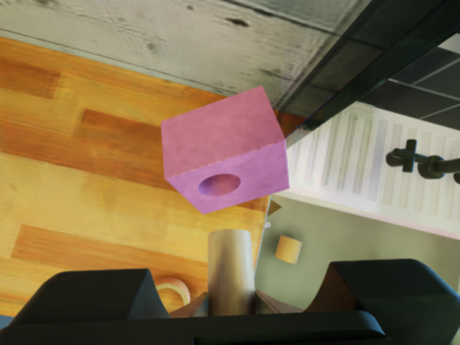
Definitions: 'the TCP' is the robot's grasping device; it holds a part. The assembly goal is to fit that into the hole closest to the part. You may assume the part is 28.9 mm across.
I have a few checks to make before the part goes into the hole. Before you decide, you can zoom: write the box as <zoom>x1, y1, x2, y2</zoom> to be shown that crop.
<zoom>150, 115, 380, 345</zoom>
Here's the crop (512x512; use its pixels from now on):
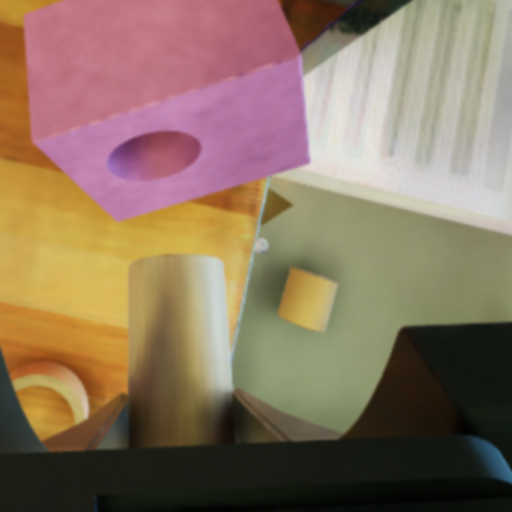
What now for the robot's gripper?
Swing the part's rear end 10° right and 6° closer to the camera, pivoting on its leading end. Shift the part 11.9 mm closer to the camera. Then push it straight in.
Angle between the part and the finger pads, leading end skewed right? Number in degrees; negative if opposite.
0
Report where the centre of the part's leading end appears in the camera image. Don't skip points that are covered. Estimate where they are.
[175, 263]
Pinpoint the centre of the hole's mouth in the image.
[154, 157]
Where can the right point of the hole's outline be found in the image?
[201, 147]
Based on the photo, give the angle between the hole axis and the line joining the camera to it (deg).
61°
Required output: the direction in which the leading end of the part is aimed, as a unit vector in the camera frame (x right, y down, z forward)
[-0.04, -0.90, 0.44]
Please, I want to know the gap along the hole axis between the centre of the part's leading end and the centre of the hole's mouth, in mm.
31.2 mm
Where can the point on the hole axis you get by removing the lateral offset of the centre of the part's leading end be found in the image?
[174, 250]
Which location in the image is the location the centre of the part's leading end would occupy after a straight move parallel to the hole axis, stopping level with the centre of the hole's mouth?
[157, 174]
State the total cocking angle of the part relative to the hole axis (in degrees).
12°
